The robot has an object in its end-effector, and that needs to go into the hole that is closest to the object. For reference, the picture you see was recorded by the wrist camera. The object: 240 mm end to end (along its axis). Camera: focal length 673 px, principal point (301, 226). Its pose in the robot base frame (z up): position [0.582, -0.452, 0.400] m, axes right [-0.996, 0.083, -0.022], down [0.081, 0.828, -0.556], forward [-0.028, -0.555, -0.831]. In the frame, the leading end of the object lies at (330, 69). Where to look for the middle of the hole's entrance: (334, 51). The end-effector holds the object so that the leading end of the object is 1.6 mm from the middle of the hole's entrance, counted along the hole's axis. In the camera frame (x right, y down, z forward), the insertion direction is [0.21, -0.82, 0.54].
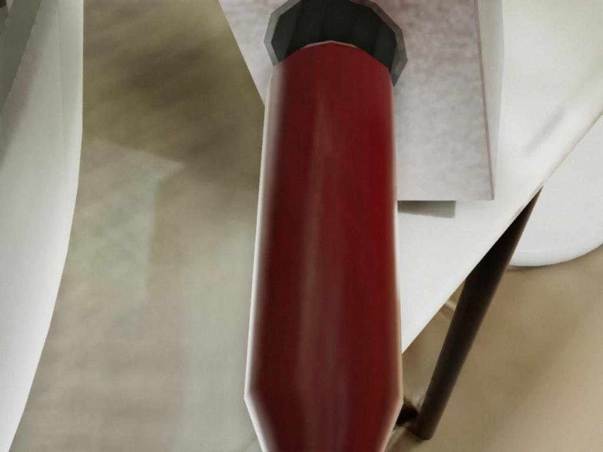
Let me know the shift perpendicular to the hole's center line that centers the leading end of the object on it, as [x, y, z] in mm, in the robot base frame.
[-0.4, 0.1, 2.6]

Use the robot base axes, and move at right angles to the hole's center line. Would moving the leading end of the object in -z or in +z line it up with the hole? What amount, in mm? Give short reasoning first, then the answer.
Move right ≈ -0.1 mm, along [-0.94, 0.28, -0.18]
Move away from the camera ≈ -2.6 mm, along [0.17, -0.05, -0.98]
z: -0.1 × -0.18 + -2.6 × -0.98 = 2.6 mm
Final answer: +z, 2.6 mm

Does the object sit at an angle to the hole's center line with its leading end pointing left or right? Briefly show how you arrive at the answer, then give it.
Leading end at (330, 69)
50 mm back along its center line: (324, 363)
If it were straight, that would be at (257, 339)
The difference has a component of 72.6 px right
At about 7.61 px/mm, that's 72.6 / 7.61 = 9.5 mm
Its tail end leans asin(9.5 / 50) = 11° that way, so its leading end points left
Final answer: left

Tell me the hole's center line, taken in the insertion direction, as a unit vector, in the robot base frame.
[-0.29, -0.96, 0.00]

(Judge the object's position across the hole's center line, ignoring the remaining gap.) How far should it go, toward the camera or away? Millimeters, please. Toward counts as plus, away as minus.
+2.6 mm

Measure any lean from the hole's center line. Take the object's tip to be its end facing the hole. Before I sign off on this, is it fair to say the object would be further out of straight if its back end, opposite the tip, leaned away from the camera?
Yes

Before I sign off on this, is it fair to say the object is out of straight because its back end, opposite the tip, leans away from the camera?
Yes

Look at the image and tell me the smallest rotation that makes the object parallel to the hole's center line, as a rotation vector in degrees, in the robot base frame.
[7, -2, -10]

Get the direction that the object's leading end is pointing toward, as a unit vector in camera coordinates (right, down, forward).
[0.04, -0.90, 0.44]

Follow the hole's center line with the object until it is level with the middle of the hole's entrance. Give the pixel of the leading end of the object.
(332, 62)
